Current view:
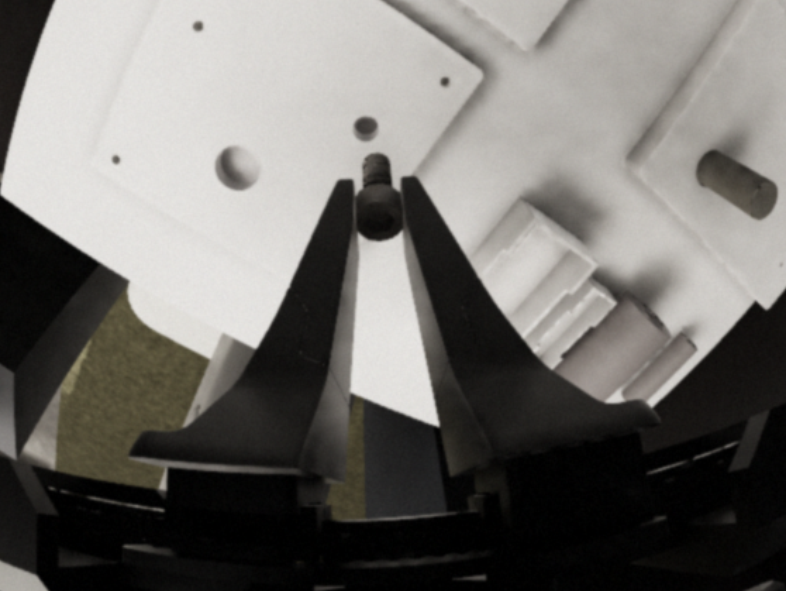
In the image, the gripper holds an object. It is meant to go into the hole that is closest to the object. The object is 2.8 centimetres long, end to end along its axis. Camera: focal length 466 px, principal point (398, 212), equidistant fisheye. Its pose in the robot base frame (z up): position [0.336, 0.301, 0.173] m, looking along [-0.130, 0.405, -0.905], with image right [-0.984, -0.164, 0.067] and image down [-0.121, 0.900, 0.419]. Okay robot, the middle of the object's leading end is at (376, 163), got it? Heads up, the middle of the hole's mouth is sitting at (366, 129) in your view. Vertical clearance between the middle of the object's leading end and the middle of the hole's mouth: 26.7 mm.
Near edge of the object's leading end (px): (375, 151)
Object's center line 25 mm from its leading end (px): (379, 214)
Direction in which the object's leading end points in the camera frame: [-0.07, -0.60, 0.80]
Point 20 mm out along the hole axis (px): (366, 145)
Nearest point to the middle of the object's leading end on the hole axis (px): (366, 151)
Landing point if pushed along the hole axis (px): (374, 139)
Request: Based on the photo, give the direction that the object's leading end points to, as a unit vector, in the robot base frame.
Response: [0.04, -0.20, -0.98]
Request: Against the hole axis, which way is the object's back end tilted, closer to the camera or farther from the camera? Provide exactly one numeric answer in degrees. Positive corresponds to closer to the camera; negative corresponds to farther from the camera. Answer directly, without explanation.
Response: -12
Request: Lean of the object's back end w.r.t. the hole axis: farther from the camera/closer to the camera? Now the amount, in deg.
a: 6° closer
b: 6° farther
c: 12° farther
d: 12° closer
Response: c
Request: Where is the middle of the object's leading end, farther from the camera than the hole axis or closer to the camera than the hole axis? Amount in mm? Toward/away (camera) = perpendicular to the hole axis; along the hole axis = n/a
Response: Farther, 3.8 mm
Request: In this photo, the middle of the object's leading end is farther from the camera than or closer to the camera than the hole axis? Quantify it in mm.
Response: Farther, 3.8 mm
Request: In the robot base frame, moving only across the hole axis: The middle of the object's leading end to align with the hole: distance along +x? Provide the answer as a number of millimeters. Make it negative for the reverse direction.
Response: 3.5
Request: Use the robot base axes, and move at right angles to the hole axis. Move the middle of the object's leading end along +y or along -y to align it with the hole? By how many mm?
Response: -y, 3.2 mm
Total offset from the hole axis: 4.7 mm
